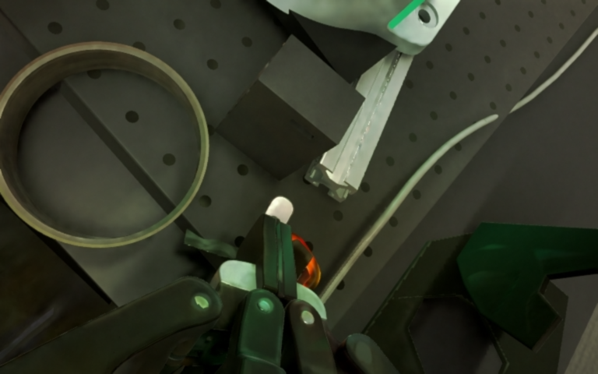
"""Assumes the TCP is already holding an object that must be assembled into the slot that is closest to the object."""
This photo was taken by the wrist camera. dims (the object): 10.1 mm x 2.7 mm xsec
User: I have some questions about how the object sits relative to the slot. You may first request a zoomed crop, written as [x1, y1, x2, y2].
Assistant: [260, 80, 410, 230]
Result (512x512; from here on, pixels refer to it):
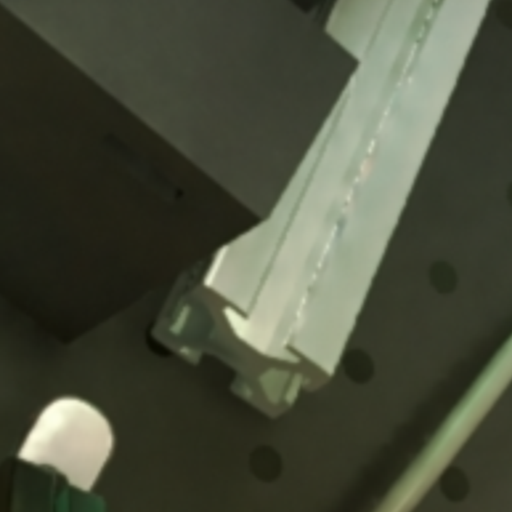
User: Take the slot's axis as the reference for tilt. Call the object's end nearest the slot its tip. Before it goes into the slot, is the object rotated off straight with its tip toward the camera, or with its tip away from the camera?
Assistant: It's rotated with its tip toward the camera.
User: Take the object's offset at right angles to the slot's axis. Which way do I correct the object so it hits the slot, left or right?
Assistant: left
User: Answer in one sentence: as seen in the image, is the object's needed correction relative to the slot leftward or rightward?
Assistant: Its needed correction is leftward.
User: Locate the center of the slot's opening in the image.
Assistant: (139, 168)
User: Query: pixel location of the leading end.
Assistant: (90, 405)
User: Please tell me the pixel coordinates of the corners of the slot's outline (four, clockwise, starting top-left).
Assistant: (94, 144), (110, 131), (185, 193), (168, 204)
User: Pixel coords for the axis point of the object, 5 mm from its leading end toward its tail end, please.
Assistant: (68, 442)
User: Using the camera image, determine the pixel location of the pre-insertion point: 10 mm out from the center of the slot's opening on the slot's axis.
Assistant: (101, 228)
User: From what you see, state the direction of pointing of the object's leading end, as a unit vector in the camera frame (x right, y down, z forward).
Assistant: [0.47, -0.83, 0.30]
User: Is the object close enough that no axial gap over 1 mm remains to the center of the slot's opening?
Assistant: No
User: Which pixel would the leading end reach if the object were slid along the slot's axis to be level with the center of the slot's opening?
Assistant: (209, 210)
